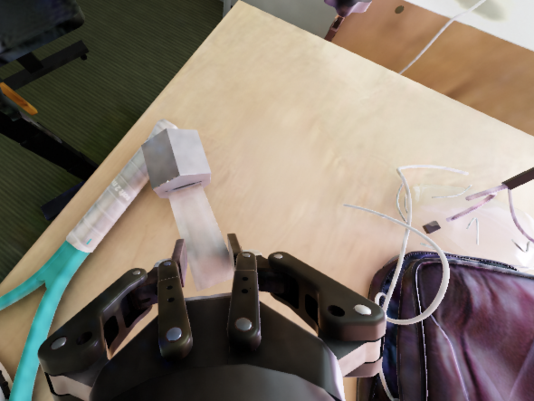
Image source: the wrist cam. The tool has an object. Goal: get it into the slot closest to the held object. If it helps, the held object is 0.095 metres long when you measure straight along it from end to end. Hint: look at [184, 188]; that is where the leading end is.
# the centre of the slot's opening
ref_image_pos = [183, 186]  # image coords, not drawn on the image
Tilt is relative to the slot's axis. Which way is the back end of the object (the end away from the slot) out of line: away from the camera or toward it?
Toward it

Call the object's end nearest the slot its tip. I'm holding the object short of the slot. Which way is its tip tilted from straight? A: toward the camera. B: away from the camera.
B

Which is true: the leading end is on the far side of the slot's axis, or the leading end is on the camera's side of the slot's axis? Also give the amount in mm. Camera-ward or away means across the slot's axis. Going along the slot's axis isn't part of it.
Hard to tell from this view: somewhere between 8.0 mm to the camera's side and 6.0 mm to the far side. A closer look or another angle would help.

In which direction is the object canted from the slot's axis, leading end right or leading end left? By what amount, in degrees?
3 degrees left

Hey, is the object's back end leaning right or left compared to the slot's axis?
right

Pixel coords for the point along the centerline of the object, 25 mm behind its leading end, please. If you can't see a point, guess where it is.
[191, 209]

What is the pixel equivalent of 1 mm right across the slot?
1.0

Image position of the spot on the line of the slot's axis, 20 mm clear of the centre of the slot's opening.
[189, 204]

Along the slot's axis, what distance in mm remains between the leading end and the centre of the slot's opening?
2.5 mm
